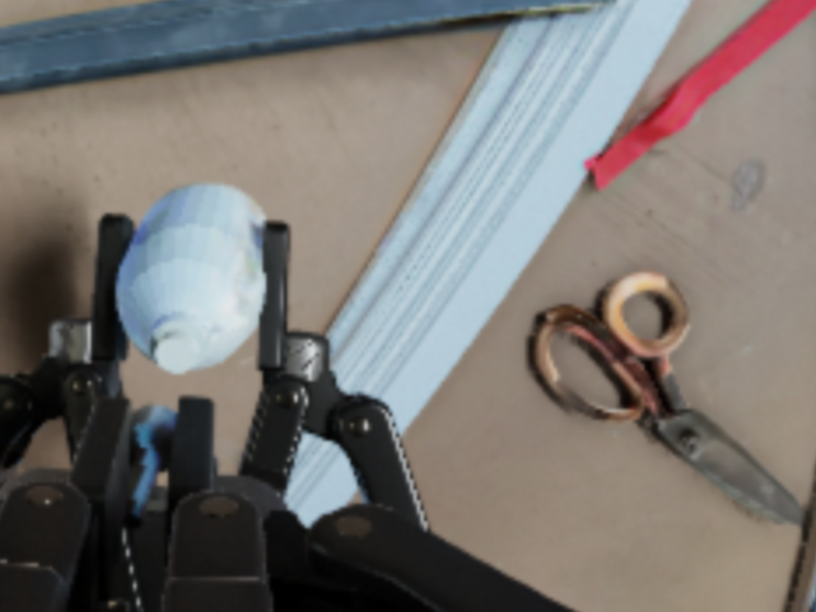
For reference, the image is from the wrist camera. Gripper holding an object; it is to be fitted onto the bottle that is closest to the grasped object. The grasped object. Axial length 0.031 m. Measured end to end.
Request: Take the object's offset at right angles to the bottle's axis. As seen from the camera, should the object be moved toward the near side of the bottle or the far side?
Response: near
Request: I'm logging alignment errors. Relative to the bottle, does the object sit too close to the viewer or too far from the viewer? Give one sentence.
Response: It sits too far from the viewer.
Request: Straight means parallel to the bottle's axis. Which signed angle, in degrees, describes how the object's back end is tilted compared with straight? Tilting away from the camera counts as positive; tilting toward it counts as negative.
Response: -8°
